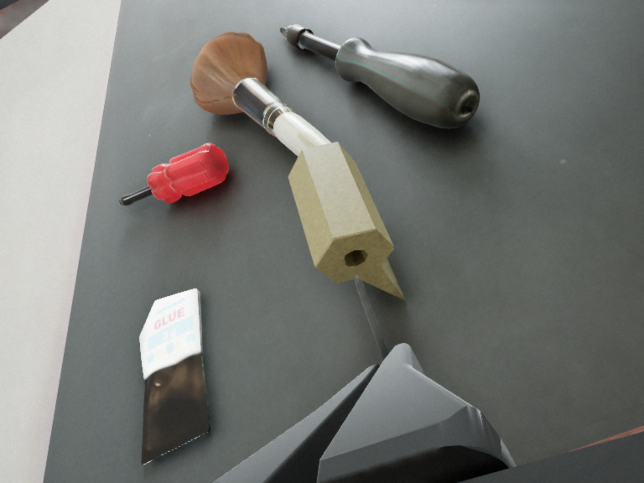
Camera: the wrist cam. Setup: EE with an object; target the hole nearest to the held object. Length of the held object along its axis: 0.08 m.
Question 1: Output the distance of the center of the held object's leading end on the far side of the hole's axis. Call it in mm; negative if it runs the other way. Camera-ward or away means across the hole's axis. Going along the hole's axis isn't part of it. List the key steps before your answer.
Leading end at (356, 275), hole at (355, 258)
Gap along the axis ≈ 9.6 mm
Pushed straight in, it lands at (347, 251)
Its miss has a component of 9.5 px nearer to the camera
Scale that way ≈ 1.92 px/mm
Offset = 9.5 / 1.92 = 4.9 mm
Answer: -4.9
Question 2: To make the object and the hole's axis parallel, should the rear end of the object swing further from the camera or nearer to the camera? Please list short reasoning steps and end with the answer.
If it were straight, the object would be seen about 56° from end-on
It's seen about 70° from end-on
Its rear end leans 70 - 56 = 14° further from the camera, so its leading end points nearer to the camera
Answer: Nearer
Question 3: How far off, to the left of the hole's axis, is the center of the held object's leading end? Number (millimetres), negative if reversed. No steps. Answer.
1.6
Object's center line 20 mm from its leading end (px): (379, 339)
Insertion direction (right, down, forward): [-0.24, -0.73, 0.64]
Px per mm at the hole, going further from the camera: 1.9
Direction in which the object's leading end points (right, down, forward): [-0.29, -0.86, 0.43]
